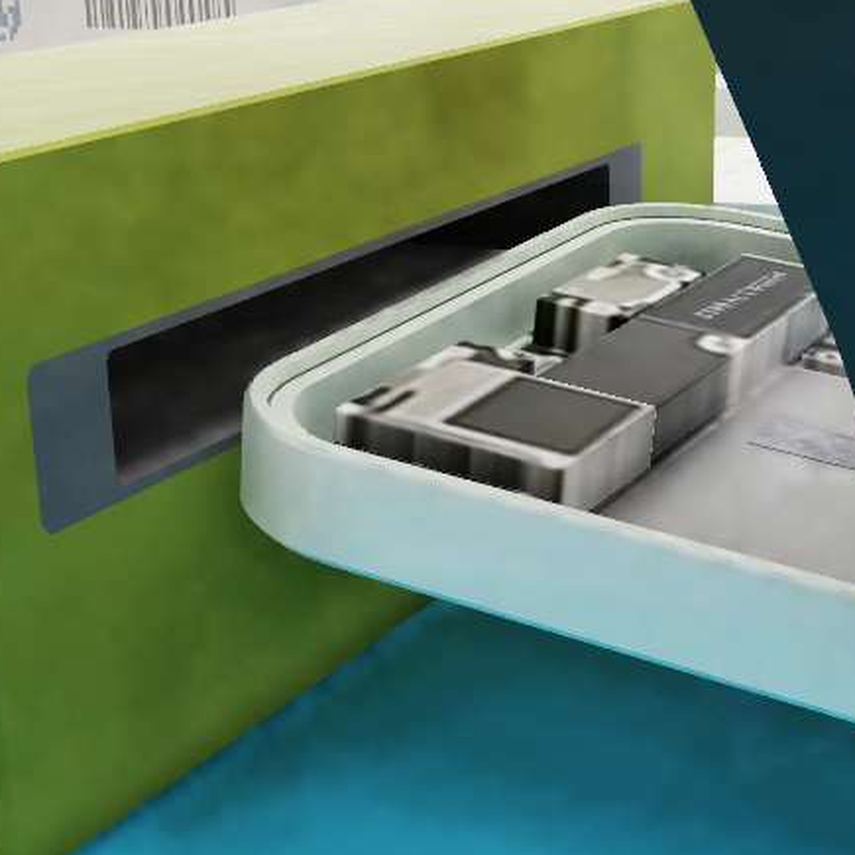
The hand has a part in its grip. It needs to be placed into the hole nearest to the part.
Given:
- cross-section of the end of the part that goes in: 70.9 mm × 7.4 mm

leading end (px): [443, 322]
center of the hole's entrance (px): [410, 294]
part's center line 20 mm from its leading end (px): [689, 380]
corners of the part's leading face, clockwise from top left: [225, 379], [606, 200], [598, 281], [222, 487]
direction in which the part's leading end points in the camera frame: [-0.88, -0.24, 0.42]
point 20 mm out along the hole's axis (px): [655, 317]
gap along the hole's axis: 2.2 mm
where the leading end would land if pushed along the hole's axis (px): [418, 319]
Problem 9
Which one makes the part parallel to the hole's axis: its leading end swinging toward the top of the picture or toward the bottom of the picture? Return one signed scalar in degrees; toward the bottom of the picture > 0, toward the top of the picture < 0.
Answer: +7
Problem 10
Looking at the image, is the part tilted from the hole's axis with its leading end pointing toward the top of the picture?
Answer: yes
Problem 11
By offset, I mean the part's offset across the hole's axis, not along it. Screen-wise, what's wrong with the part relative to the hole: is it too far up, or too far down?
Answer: It's too far down on the screen.
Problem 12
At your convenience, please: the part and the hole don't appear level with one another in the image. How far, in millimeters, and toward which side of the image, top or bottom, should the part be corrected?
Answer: Toward the top, 1.8 mm
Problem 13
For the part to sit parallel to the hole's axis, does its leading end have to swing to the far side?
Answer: yes
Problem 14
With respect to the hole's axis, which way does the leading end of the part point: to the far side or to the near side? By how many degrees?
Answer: 3° to the near side
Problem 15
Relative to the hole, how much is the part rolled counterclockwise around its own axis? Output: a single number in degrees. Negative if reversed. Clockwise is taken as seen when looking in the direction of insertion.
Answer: +1
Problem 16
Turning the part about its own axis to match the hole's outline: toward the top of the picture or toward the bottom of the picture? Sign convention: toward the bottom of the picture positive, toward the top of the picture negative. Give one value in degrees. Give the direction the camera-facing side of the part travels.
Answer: -1
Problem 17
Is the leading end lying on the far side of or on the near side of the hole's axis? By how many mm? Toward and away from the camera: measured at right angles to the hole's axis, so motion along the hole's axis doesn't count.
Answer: 1.5 mm to the far side
